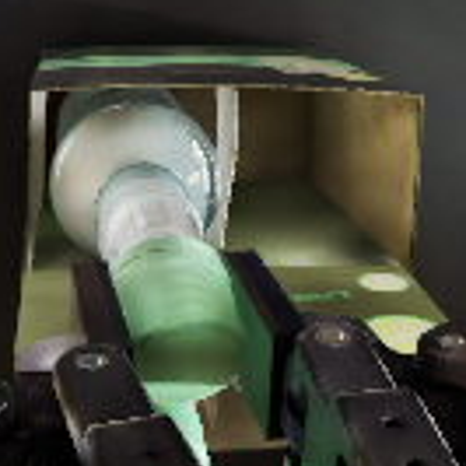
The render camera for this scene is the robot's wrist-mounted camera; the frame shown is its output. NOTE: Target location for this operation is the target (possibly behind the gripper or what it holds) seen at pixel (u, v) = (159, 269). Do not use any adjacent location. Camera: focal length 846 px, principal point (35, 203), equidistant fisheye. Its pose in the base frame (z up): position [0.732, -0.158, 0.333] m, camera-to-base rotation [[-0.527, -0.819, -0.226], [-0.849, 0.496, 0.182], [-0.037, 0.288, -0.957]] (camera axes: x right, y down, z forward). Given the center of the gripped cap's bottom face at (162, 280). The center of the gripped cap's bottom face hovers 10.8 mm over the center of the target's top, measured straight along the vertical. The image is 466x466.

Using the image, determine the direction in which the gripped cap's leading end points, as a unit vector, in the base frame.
[0.38, -0.12, -0.92]
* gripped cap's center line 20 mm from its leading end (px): (181, 356)
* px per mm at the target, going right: 4.7
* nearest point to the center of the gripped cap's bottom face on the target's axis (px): (165, 288)
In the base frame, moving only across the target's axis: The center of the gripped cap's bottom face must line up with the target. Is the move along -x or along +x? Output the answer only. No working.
-x
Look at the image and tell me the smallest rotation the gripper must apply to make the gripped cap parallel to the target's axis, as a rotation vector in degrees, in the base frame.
[7, 22, 0]
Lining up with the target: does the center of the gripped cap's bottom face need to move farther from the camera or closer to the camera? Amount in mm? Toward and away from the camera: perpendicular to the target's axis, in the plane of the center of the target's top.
farther, 1.7 mm
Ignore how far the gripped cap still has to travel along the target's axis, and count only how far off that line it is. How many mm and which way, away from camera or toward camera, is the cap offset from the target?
1.7 mm toward the camera.
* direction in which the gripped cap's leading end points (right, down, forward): [-0.07, -0.64, 0.77]
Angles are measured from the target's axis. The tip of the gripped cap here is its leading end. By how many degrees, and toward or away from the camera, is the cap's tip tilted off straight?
24 degrees, toward the camera.
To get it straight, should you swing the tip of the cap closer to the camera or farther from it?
farther
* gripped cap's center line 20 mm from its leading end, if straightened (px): (174, 322)
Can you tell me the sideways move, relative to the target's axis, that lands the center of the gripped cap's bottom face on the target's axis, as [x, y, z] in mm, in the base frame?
[-1.7, 0.4, 0.0]
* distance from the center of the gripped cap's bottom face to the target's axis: 1.7 mm
